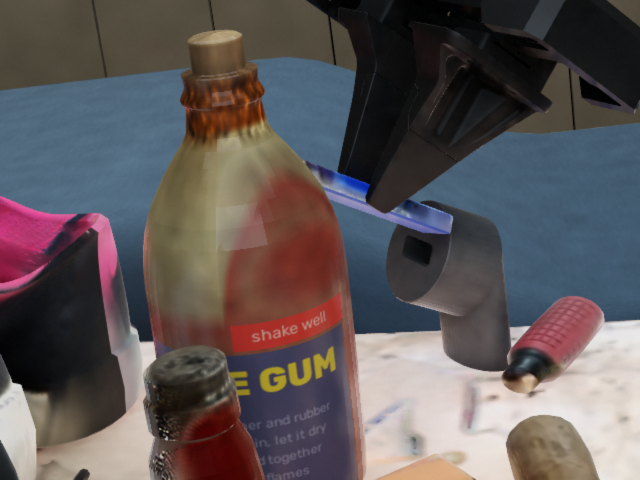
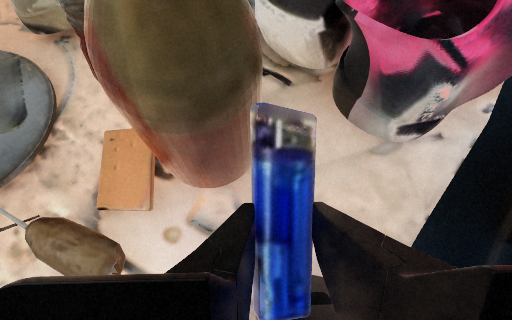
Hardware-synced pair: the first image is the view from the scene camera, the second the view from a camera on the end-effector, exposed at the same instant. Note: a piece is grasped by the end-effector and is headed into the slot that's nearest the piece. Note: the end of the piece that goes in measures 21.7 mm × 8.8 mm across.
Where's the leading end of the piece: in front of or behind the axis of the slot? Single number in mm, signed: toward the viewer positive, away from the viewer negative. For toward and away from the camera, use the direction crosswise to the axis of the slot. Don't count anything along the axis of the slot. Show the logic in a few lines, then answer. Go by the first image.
The first image: leading end at (439, 224), slot at (417, 250)
The second image: leading end at (281, 315), slot at (305, 298)
Let g be the gap along the axis, d the offset away from the first image's camera, and s the offset downward in the first image
s ≈ -13.4 mm
In the first image it looks -5.9 mm out along the axis: 0.82 g + 0.57 d + 0.01 s = -5.9
In the second image it looks -9.3 mm across the axis (right is positive): 0.97 d - 0.26 s = -9.3
Solving: g = 2.1 mm, d = -13.2 mm
Answer: 13.2
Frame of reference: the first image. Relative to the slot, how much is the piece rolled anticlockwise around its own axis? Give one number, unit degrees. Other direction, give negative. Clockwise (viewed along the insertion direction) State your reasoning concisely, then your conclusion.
Across its leading end, its midline runs from (436, 234) to (441, 214)
Matched to the slot, that would run from (435, 234) to (443, 215)
So it's rolled about 11° anticlockwise
Answer: 11
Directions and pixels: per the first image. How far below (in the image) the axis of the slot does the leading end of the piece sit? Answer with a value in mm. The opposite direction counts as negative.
-13.4
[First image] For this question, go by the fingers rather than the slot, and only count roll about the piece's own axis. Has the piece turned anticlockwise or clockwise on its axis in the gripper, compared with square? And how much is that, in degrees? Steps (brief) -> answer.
Across its leading end, its midline runs from (436, 234) to (441, 214)
Square in the fingers, that would run from (435, 234) to (443, 215)
So it's rolled about 11° anticlockwise
Answer: 11° anticlockwise
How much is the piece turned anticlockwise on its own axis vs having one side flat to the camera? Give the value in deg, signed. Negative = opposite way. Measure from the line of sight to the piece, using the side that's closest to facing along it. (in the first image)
10
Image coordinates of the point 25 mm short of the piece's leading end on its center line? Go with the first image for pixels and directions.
(392, 207)
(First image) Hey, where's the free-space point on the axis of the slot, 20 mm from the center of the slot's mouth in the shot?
(379, 239)
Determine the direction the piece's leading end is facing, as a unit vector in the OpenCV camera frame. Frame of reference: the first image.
[0.81, 0.28, 0.52]
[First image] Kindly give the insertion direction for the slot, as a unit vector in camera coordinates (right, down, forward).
[0.82, 0.23, 0.52]
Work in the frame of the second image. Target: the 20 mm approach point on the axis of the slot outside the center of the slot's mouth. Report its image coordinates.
(305, 255)
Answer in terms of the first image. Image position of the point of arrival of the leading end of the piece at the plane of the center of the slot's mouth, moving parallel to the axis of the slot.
(443, 225)
